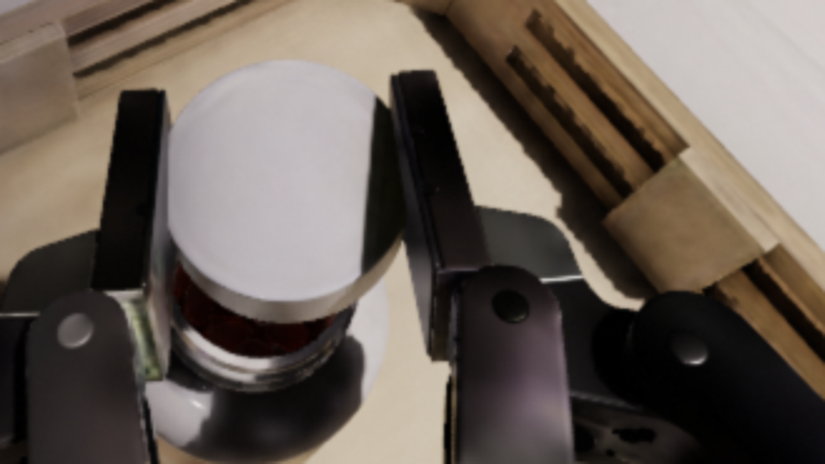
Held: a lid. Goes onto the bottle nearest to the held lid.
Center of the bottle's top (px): (260, 261)
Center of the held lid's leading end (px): (286, 196)
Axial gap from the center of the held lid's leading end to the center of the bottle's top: 12.4 mm
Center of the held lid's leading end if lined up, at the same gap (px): (266, 237)
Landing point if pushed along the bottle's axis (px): (279, 223)

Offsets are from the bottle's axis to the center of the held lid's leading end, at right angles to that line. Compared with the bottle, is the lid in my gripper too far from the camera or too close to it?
It's too far from the camera.

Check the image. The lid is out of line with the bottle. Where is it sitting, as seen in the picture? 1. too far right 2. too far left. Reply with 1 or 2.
1

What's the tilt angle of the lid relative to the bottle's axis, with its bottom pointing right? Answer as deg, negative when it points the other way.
8

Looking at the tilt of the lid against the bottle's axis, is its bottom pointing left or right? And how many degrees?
Right, 8 deg
